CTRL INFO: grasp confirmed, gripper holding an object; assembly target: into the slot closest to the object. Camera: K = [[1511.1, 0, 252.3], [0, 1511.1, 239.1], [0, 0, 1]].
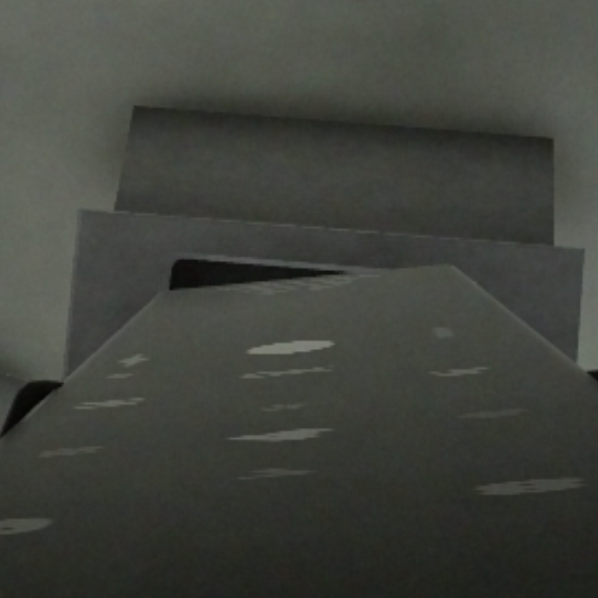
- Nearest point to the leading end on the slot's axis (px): (311, 330)
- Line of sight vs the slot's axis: 2°
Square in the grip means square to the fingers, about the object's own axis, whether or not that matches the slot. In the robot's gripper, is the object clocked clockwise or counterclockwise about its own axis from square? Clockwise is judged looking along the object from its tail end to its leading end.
Counterclockwise
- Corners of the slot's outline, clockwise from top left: (161, 250), (477, 276), (467, 414), (149, 386)
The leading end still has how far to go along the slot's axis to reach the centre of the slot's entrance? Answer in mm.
Can't tell exactly from nearly end-on: roughly 0 to 19 mm. A look from the side would settle it.
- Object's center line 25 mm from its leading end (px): (311, 358)
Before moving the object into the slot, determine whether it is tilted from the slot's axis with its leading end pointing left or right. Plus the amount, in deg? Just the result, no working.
1° left
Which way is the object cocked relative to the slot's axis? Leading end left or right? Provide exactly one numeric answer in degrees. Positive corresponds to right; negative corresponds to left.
-1
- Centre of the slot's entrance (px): (312, 331)
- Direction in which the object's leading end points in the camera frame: [0.04, -0.06, 1.00]
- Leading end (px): (311, 333)
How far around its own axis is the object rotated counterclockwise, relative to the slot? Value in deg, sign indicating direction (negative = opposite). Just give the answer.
10
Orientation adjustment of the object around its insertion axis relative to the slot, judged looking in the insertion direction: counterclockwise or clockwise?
clockwise
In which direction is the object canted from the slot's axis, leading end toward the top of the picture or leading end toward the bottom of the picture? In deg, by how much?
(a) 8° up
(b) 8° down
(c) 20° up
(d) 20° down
a
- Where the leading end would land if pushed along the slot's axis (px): (312, 334)
